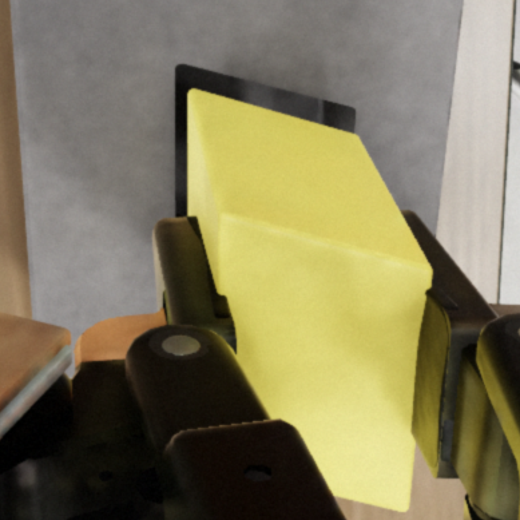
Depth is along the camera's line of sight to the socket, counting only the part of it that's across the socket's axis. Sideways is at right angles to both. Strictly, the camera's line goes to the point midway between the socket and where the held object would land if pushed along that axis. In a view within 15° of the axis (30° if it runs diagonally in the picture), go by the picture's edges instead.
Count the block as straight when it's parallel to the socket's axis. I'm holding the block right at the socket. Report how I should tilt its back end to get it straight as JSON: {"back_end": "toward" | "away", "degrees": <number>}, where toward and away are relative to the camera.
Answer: {"back_end": "away", "degrees": 2.9}
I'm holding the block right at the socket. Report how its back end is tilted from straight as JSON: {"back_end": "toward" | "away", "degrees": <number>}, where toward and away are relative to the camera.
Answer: {"back_end": "toward", "degrees": 2.9}
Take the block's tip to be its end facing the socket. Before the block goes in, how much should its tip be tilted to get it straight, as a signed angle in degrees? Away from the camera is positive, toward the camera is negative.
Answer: -2.9°
